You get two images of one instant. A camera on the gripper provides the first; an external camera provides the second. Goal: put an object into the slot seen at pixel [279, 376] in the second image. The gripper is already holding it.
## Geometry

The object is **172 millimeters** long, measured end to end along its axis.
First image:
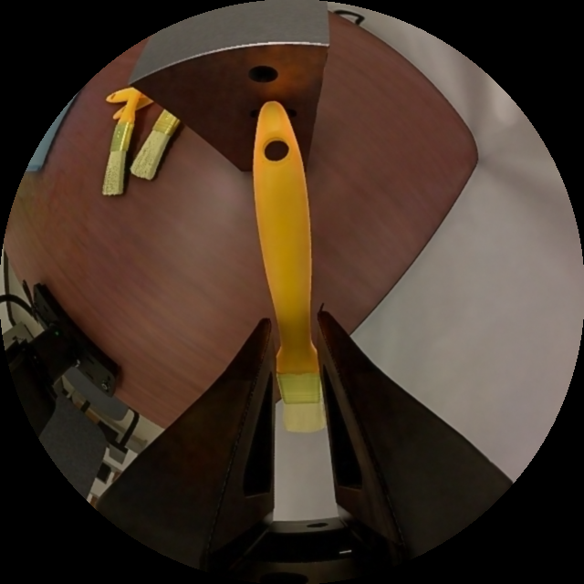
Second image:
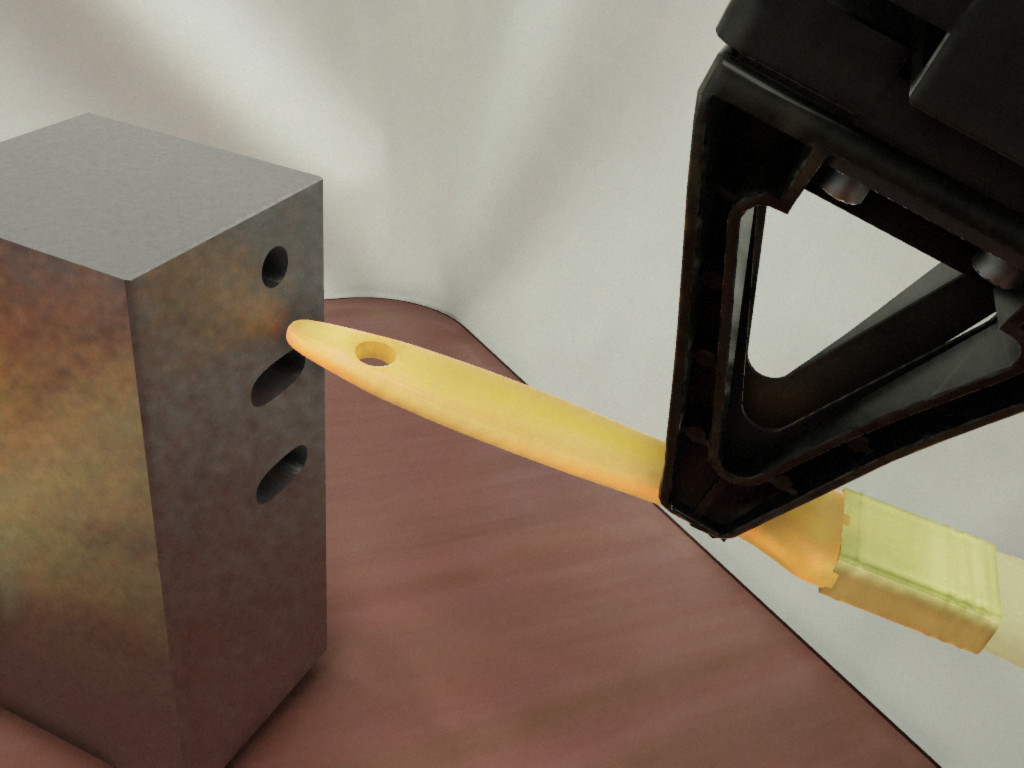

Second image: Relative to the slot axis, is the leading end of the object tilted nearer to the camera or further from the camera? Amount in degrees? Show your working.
If it were straight, the object would be seen about 59° from end-on
It's seen about 71° from end-on
Its back end leans 71 - 59 = 12° further from the camera, so its leading end points nearer to the camera
=> nearer, 12°
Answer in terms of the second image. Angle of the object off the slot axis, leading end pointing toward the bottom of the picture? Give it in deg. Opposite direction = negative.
-2
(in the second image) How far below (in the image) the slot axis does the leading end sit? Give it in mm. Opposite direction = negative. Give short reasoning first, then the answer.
Leading end at [288, 329], slot at [279, 376]
Gap along the axis ≈ 1.8 mm
Pushed straight in, it lands at [280, 326]
Its miss has a component of 48.1 px toward the top of the picture
Scale that way ≈ 5.37 px/mm
Offset = 48.1 / 5.37 = 9.0 mm
=> -9.0
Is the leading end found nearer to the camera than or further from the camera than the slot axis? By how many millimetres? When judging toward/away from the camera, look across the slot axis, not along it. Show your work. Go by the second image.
The second image: leading end at [288, 329], slot at [279, 376]
The first image: leading end at [271, 102], slot at [272, 113]
Let g be the gap along the axis, d the offset away from the second image's camera, and s the offset downward in the second image
s ≈ -8.9 mm
In the second image it looks -1.4 mm out along the axis: 0.86 g + 0.51 d + 0.01 s = -1.4
In the first image it looks -0.8 mm across the axis (right is positive): 0.88 d - 0.47 s = -0.8
Solving: g = 1.8 mm, d = -5.7 mm
=> nearer, 5.7 mm
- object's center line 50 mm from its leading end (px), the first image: [286, 251]
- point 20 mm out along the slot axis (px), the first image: [268, 161]
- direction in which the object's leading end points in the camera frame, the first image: [-0.09, -0.88, -0.46]
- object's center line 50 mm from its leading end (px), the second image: [542, 426]
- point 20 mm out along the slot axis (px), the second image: [369, 409]
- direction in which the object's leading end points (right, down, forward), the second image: [-0.93, -0.35, 0.13]
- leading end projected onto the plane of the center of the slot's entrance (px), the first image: [271, 98]
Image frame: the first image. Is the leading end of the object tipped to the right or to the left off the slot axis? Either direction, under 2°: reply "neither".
left
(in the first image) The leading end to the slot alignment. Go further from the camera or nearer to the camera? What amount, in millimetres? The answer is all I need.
further, 10.5 mm
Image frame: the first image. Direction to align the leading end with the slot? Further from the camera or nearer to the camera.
further
